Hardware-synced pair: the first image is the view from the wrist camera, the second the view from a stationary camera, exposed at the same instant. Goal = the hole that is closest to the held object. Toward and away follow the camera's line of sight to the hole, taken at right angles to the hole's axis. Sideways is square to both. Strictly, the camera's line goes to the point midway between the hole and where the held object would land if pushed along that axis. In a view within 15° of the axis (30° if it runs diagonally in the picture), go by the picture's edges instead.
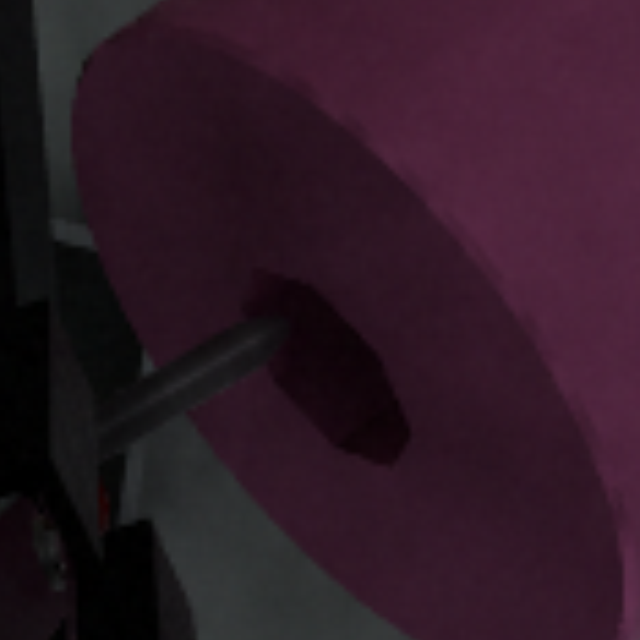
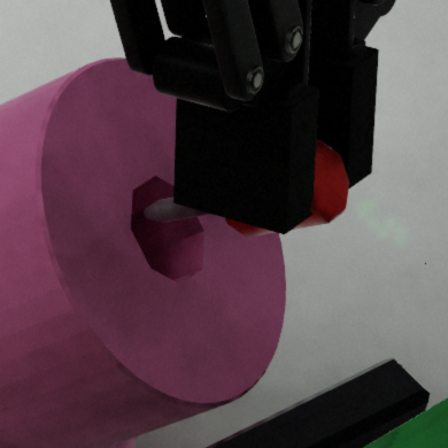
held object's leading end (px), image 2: (145, 213)
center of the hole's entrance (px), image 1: (323, 368)
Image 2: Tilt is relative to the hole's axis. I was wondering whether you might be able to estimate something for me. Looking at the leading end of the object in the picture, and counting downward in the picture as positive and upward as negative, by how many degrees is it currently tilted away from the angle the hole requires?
-9.8°
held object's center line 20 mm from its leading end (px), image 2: (255, 194)
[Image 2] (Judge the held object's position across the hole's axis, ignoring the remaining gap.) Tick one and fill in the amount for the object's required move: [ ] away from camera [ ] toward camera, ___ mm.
Away from camera, 7.9 mm
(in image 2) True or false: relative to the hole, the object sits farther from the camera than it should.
False
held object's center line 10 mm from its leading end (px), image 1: (160, 397)
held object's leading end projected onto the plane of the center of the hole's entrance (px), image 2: (129, 220)
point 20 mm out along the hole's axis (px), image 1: (105, 536)
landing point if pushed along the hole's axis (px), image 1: (324, 293)
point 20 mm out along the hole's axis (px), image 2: (268, 188)
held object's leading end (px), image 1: (287, 321)
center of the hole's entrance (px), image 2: (168, 229)
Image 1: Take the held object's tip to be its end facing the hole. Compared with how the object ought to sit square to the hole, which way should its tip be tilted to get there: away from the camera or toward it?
Away from the camera
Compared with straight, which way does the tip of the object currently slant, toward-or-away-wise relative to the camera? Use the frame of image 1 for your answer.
Toward the camera
